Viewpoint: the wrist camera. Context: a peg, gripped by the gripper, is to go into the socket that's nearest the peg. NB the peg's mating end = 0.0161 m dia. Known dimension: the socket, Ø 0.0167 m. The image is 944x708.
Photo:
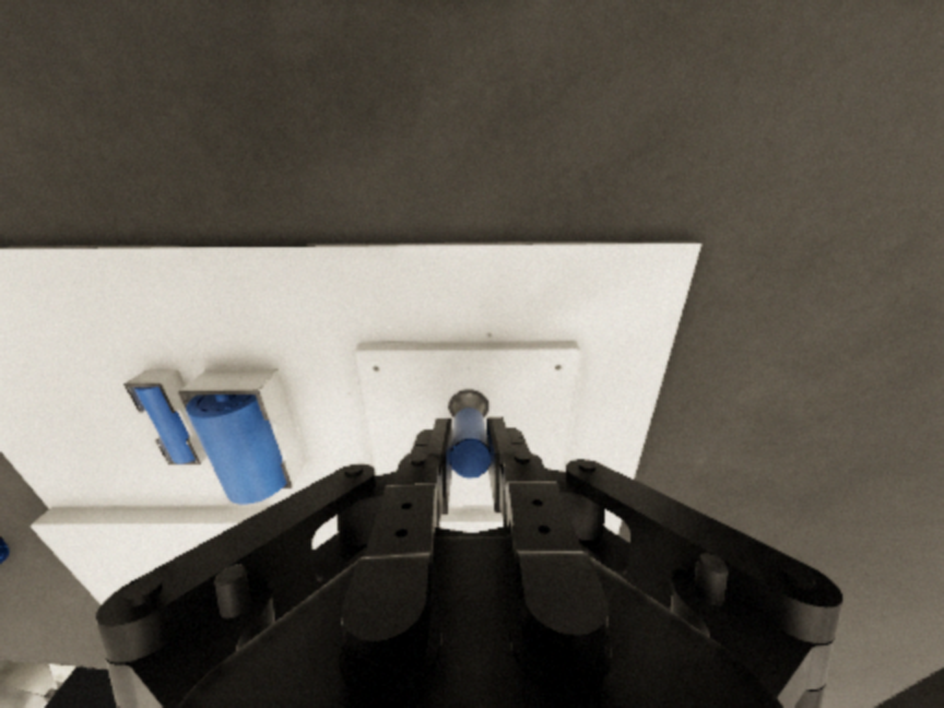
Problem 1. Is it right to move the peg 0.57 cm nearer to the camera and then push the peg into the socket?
No. Swing the peg's tail end 23° further from the camera, pivoting on its leading end. Then make that move, and push it straight in.
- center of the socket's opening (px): [468, 406]
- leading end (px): [469, 421]
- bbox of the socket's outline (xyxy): [452, 393, 484, 419]
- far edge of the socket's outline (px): [468, 419]
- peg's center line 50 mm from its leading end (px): [469, 459]
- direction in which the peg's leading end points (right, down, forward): [-0.01, -0.09, 1.00]
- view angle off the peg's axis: 16°
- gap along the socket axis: 0.55 cm
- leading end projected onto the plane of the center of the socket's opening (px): [469, 415]
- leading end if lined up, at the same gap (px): [468, 413]
